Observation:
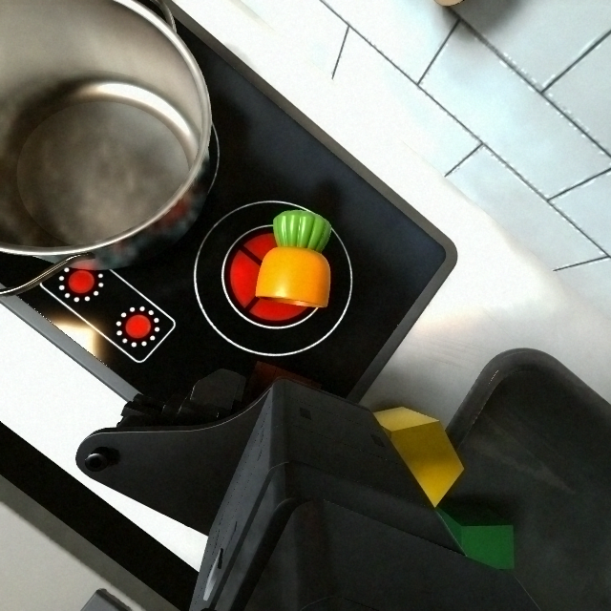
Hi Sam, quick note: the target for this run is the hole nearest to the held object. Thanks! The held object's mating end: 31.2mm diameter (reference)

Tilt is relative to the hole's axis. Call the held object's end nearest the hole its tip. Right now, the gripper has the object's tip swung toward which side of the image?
Right
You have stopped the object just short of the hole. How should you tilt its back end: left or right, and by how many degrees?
Right, 13°
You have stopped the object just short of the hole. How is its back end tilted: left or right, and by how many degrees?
Left, 13°
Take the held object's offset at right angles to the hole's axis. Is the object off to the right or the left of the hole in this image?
The right
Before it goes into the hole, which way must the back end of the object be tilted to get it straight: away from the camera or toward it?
The back end must be tilted 10° away from the camera.
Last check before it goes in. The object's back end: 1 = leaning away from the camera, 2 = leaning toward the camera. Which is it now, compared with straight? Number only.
2
